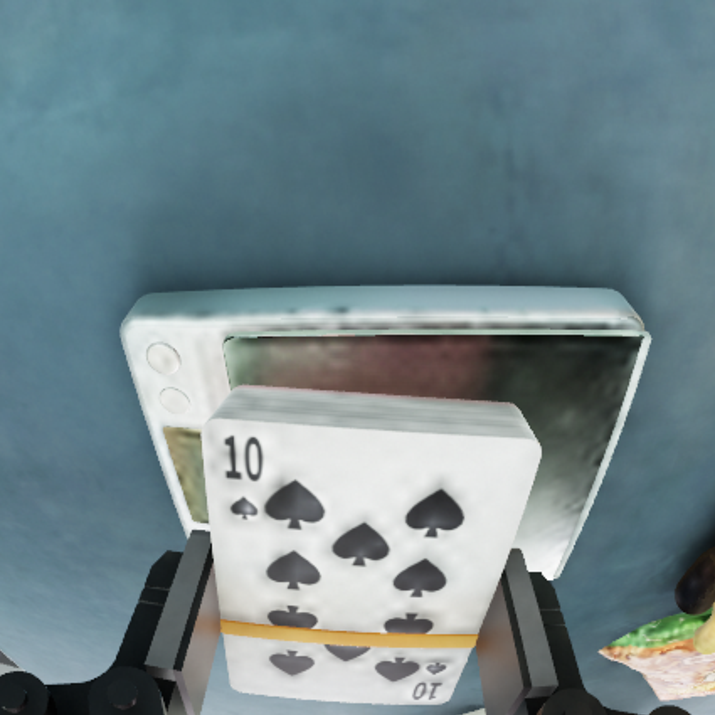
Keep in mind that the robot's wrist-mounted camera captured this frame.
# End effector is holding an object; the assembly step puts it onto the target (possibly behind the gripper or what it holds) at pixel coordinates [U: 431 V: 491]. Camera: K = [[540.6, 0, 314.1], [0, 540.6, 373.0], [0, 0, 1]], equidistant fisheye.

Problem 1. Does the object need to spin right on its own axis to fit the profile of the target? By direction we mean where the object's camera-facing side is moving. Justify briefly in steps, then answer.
Across its leading end, its midline runs from [233, 544] to [482, 559]
Matched to the target, that would run from [234, 551] to [484, 552]
So it's rolled about 5° right
=> no
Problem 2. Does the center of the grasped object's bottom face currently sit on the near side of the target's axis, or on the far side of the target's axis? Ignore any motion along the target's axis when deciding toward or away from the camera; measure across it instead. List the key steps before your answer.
Leading end at [359, 555], target at [431, 491]
Gap along the axis ≈ 23.9 mm
Pushed straight on, it lands at [360, 481]
Its miss has a component of 14.5 px to the near side
Scale that way ≈ 2.53 px/mm
Offset = 14.5 / 2.53 = 5.7 mm
=> near side
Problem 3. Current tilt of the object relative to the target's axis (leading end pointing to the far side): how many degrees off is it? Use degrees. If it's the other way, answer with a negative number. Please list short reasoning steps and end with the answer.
Leading end at [359, 555]
10 mm back along its center line: [358, 587]
If it were straight, that would be at [358, 591]
The difference has a component of 3.8 px to the near side
At about 2.35 px/mm, that's 3.8 / 2.35 = 1.6 mm
Its tail end leans asin(1.6 / 10) = 9° that way, so its leading end points to the far side
=> 9
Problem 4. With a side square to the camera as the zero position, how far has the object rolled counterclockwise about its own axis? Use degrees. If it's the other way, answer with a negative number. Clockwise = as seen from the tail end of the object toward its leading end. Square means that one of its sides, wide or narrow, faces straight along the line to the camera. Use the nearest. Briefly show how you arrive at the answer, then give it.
Across its leading end, its midline runs from [233, 544] to [482, 559]
Square to the camera, that would run from [234, 551] to [484, 553]
So it's rolled about 4° clockwise
=> -4
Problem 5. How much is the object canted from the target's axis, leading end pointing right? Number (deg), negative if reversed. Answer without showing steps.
-1
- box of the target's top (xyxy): [219, 337, 651, 584]
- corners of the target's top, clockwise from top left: [219, 338], [651, 337], [556, 579], [270, 584]
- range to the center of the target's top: 14.7 cm
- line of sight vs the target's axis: 48 degrees
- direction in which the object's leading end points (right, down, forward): [0.08, -0.44, 0.89]
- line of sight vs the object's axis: 45 degrees
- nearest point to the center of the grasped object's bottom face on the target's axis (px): [438, 564]
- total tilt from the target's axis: 9 degrees
